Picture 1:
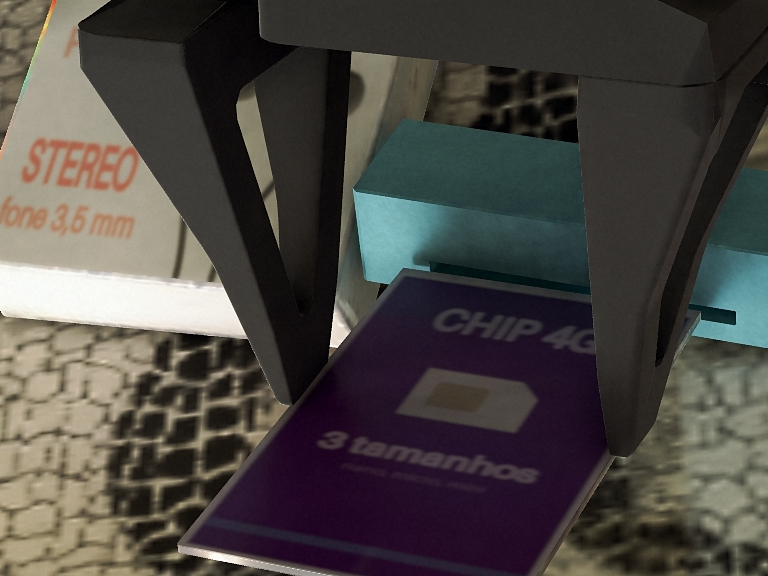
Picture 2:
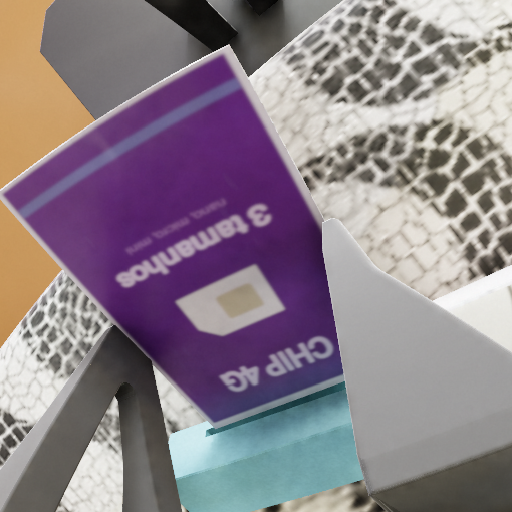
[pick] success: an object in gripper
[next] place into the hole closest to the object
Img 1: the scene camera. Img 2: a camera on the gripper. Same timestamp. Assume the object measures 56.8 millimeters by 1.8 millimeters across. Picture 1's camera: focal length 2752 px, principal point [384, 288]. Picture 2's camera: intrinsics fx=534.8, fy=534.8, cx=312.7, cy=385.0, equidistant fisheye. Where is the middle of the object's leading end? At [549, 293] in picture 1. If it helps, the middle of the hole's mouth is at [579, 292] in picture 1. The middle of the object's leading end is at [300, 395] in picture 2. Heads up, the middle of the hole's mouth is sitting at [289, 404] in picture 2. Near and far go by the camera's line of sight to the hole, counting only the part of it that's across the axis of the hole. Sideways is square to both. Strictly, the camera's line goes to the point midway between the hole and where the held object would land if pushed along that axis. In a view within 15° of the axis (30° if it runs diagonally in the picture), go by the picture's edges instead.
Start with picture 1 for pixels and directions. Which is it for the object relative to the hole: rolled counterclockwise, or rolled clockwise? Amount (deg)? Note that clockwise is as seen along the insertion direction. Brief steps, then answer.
Across its leading end, its midline runs from [403, 271] to [701, 315]
Matched to the hole, that would run from [403, 269] to [701, 318]
So it's rolled about 1° counterclockwise
=> counterclockwise, 1 deg
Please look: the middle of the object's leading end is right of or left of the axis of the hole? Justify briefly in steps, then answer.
Leading end at [549, 293], hole at [579, 292]
Gap along the axis ≈ 2.6 mm
Pushed straight in, it lands at [554, 284]
Its miss has a component of 25.8 px left
Scale that way ≈ 5.58 px/mm
Offset = 25.8 / 5.58 = 4.6 mm
=> left
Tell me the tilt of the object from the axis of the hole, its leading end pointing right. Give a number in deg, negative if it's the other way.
3
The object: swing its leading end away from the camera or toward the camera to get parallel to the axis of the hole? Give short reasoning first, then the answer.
If it were straight, the object would be seen about 42° from end-on
It's seen about 36° from end-on
Its tail end leans 42 - 36 = 6° toward the camera, so its leading end points away from the camera
=> toward
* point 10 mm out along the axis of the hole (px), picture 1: [560, 325]
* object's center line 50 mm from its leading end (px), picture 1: [444, 439]
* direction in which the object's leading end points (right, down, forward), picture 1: [0.39, -0.48, 0.78]
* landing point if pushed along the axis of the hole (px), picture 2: [304, 401]
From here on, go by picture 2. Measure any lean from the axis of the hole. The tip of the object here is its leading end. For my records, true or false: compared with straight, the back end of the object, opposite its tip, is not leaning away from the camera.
True
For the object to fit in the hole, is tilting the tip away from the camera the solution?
No
